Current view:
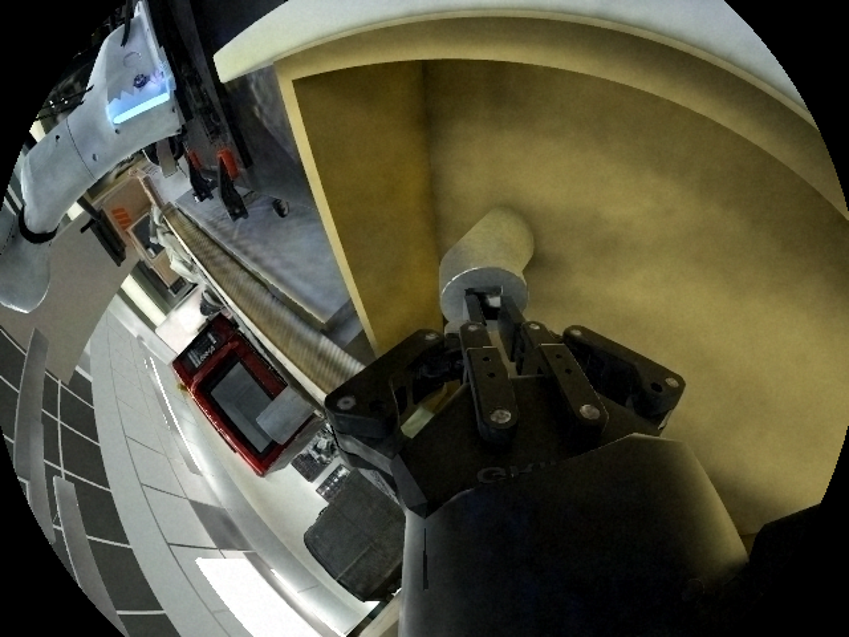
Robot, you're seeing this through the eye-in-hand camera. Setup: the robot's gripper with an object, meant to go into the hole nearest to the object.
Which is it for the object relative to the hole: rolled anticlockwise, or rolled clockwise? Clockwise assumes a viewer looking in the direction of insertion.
clockwise

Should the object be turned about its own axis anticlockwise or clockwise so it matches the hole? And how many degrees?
9° anticlockwise

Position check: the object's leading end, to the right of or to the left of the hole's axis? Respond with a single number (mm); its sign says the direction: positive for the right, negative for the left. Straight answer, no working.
0.6

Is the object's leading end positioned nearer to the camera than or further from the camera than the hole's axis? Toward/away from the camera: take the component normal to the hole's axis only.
nearer

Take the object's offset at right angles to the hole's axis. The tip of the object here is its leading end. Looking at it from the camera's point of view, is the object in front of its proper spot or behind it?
front

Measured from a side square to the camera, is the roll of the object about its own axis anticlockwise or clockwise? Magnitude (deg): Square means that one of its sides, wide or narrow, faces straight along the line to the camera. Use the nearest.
14° clockwise

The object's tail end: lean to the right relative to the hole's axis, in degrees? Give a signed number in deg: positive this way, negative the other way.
0
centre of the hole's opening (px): (485, 303)
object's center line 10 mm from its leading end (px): (488, 317)
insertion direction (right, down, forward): [0.02, -0.72, 0.69]
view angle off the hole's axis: 44°
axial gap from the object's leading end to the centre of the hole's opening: 4.1 mm
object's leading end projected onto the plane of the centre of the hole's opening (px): (485, 301)
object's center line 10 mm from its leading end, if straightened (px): (488, 317)
